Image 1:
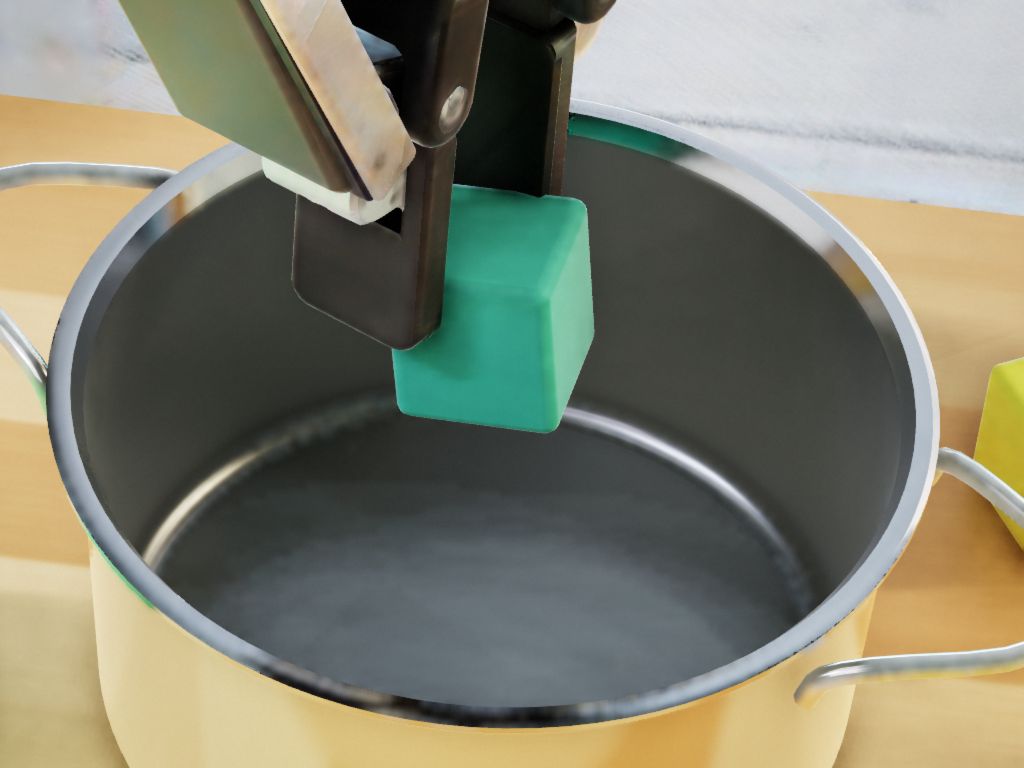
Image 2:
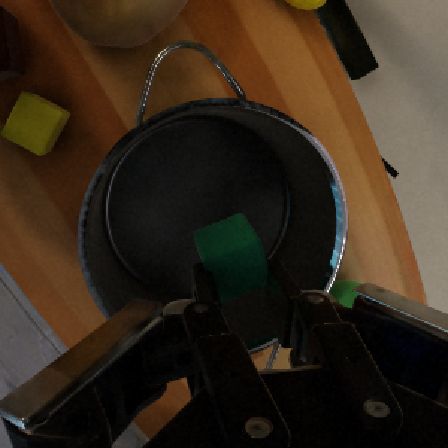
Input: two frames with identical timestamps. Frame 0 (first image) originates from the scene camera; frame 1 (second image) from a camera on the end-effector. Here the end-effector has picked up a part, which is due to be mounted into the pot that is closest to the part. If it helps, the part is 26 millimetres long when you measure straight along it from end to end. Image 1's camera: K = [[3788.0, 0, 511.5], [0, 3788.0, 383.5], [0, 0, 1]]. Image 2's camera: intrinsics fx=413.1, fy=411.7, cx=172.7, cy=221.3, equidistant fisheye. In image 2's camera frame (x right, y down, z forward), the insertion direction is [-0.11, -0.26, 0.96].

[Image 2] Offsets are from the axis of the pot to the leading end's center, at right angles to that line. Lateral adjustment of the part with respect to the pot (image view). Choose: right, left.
Left

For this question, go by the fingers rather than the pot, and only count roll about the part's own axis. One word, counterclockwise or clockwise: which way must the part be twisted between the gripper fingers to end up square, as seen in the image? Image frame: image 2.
clockwise

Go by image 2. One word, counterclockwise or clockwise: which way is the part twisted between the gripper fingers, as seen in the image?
counterclockwise

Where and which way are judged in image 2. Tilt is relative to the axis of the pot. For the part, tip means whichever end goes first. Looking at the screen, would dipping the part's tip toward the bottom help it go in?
Yes

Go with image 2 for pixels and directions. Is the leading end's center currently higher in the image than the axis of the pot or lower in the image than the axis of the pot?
higher

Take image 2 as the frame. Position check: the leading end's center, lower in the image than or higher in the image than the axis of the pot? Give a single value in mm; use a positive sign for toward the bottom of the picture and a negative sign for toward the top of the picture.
-0.9
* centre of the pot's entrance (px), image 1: (495, 381)
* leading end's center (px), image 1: (497, 377)
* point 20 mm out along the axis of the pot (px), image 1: (501, 281)
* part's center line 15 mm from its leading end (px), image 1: (490, 296)
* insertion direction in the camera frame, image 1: [-0.05, 0.70, 0.71]
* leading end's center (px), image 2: (225, 243)
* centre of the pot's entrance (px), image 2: (222, 243)
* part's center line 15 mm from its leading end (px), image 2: (232, 259)
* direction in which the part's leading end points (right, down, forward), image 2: [-0.11, -0.40, 0.91]
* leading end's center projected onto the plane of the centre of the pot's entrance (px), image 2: (224, 241)
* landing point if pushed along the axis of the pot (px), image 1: (496, 386)

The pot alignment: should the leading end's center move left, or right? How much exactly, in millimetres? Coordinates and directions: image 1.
left, 0.3 mm

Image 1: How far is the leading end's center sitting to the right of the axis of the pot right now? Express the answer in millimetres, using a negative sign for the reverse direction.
0.3
